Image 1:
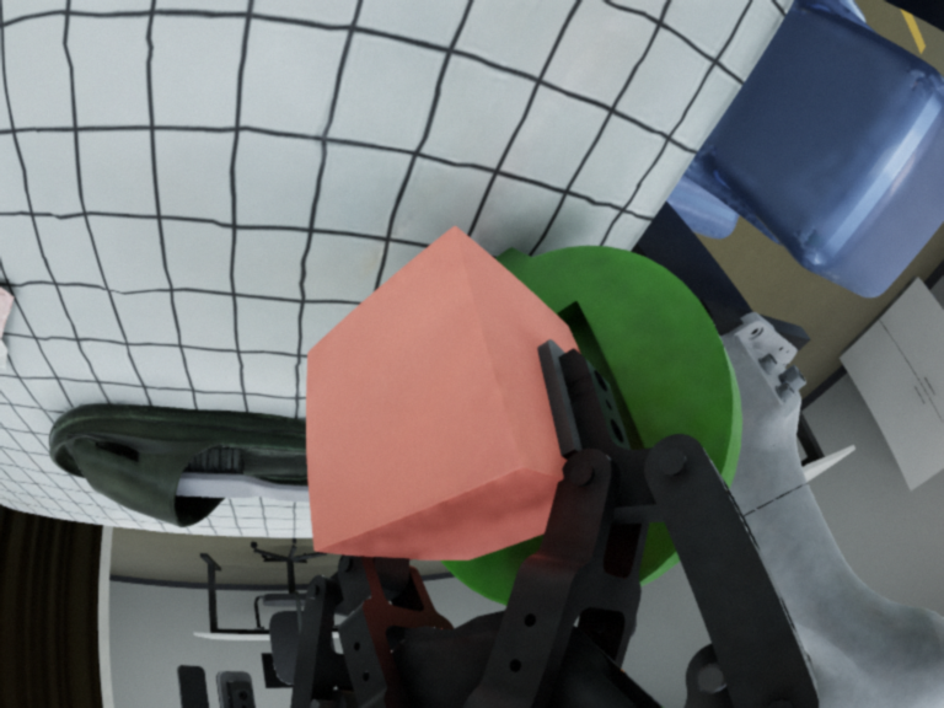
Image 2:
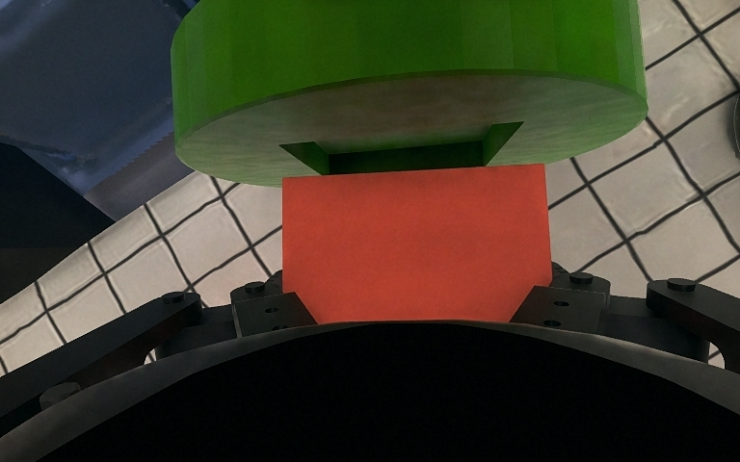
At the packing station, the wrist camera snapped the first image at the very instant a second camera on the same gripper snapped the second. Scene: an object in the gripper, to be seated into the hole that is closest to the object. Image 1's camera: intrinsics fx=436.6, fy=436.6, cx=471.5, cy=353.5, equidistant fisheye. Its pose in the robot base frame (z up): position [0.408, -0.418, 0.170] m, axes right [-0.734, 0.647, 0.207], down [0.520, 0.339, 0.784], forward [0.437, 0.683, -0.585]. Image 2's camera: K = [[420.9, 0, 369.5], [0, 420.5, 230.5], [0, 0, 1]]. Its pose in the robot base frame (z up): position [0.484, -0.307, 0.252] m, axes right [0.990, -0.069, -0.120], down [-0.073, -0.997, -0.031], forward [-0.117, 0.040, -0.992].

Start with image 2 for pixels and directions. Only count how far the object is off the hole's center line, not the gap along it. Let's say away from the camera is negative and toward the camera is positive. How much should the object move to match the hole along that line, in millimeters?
-15.8 mm
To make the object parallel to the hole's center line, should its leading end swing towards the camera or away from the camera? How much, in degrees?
0.4° towards
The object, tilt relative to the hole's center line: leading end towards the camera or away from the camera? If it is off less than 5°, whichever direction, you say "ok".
ok
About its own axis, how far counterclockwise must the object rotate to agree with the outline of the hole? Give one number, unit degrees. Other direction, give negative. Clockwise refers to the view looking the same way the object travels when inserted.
1.0
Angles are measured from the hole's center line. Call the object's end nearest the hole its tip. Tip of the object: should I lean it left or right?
Left.
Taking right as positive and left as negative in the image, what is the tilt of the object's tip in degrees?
1.5°
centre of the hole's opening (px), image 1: [534, 413]
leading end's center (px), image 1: [521, 444]
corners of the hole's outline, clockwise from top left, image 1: [453, 382], [577, 298], [648, 455], [487, 529]
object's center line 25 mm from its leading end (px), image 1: [480, 429]
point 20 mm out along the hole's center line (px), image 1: [505, 401]
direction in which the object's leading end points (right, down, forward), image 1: [0.62, 0.35, 0.70]
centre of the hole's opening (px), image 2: [402, 158]
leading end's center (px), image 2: [409, 188]
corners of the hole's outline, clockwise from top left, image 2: [277, 144], [524, 121], [484, 167], [329, 181]
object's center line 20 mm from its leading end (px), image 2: [412, 246]
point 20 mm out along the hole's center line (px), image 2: [405, 210]
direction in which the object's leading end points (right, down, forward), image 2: [-0.04, -1.00, 0.04]
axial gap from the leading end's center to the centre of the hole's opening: 13.7 mm
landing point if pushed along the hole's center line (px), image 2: [406, 148]
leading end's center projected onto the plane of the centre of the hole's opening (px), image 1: [540, 450]
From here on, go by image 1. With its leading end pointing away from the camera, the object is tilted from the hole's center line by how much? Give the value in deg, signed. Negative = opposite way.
1.4
